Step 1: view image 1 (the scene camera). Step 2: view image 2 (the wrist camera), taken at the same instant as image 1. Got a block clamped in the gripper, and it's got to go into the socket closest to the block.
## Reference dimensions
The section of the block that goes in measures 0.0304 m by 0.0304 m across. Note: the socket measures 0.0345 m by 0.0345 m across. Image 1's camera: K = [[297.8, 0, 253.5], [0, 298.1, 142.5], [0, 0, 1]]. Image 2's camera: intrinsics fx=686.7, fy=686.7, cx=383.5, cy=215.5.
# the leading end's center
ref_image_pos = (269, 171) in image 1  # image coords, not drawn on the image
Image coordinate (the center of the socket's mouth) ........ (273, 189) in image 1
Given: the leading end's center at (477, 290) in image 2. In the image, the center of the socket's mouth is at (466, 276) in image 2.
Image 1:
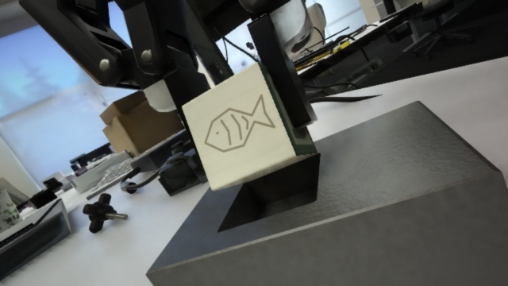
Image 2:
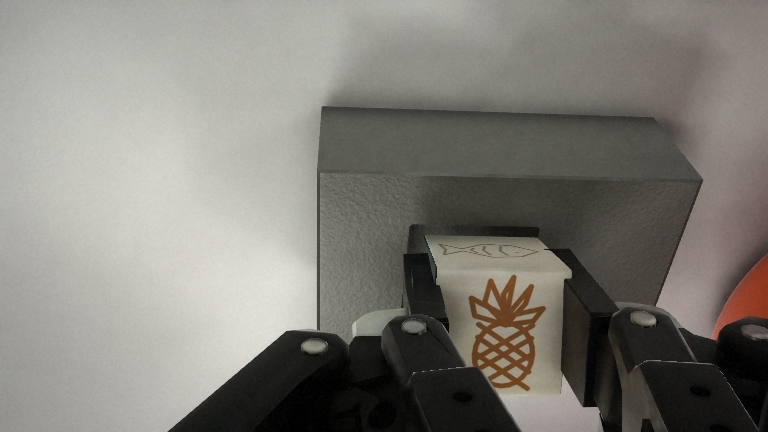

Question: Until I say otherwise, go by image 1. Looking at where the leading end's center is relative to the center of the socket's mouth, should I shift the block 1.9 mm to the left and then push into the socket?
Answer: Not yet. Swing the block's rear end 7° to the left and 22° toward the viewer, pivoting on its leading end. Then make that move, and slide it straight in.
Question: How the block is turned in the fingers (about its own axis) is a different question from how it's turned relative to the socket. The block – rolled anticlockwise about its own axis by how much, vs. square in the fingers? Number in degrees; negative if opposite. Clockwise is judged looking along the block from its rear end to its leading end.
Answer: -2
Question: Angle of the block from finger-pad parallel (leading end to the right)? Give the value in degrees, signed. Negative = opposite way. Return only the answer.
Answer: 0
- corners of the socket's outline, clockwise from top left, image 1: (244, 181), (320, 152), (316, 201), (216, 233)
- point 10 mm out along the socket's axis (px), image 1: (259, 165)
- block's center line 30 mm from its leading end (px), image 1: (239, 93)
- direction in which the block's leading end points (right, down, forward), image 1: [0.36, 0.92, -0.16]
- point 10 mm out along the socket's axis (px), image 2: (472, 301)
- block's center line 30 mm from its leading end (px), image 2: (500, 331)
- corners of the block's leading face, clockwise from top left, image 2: (423, 234), (538, 236), (529, 345), (418, 343)
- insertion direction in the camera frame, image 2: [-0.04, -0.57, 0.82]
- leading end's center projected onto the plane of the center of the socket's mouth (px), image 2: (473, 275)
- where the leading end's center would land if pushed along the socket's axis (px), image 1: (277, 186)
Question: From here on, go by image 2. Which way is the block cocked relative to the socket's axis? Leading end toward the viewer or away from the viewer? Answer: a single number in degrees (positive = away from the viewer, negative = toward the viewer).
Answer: +23
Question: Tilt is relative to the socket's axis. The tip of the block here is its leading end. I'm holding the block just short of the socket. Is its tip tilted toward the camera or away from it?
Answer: Away from the camera.
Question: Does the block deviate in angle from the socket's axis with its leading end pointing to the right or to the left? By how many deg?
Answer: left, 5°
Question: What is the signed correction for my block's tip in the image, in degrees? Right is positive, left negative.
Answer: 5°
